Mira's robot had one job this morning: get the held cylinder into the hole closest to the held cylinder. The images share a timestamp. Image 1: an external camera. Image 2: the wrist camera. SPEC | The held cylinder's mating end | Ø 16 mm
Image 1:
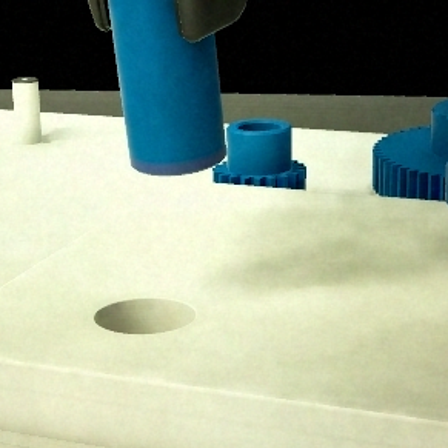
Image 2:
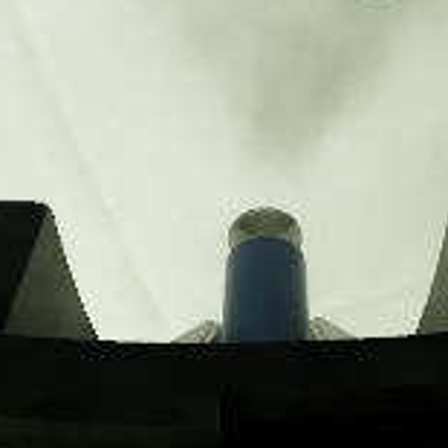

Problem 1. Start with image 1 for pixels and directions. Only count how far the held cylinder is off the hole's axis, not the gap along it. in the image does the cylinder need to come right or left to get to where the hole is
left

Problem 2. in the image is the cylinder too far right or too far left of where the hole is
too far right

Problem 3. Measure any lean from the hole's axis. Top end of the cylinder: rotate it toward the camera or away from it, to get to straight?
Away

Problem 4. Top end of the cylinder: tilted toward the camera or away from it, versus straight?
Toward

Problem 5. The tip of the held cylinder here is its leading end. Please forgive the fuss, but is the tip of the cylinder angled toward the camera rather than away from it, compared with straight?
No

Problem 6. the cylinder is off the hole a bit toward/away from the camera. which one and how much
away, 6.8 mm

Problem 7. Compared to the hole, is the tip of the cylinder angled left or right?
Right.

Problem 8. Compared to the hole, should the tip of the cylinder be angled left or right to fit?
Left.
